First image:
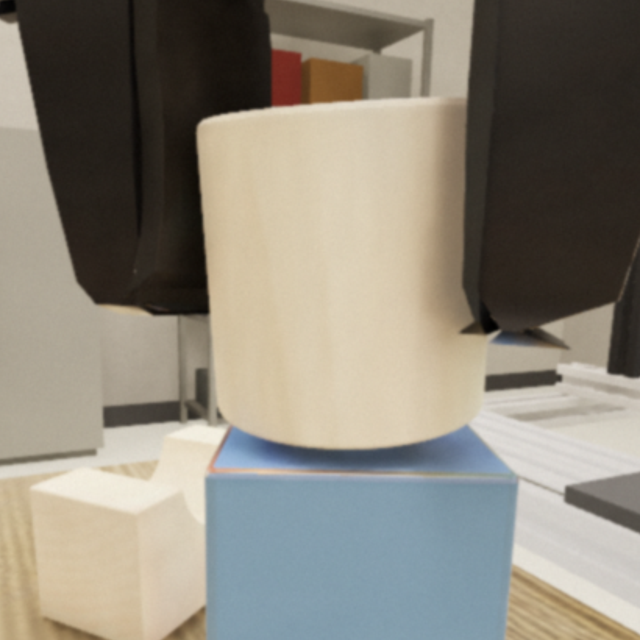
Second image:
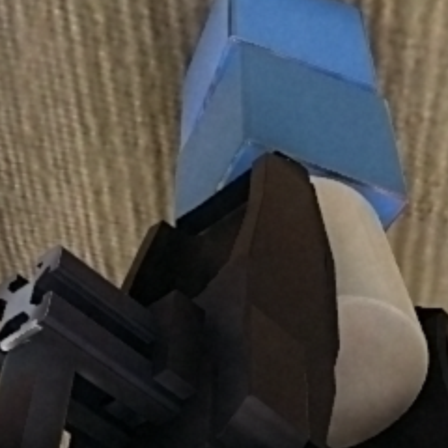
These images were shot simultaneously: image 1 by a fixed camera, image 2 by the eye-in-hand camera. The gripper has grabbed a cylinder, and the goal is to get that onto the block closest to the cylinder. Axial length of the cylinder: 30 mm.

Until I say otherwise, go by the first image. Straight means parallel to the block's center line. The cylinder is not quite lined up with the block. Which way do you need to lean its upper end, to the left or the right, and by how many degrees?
To the right, 2.6°
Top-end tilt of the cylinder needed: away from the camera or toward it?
The top end needs tilting 7.6° away from the camera.
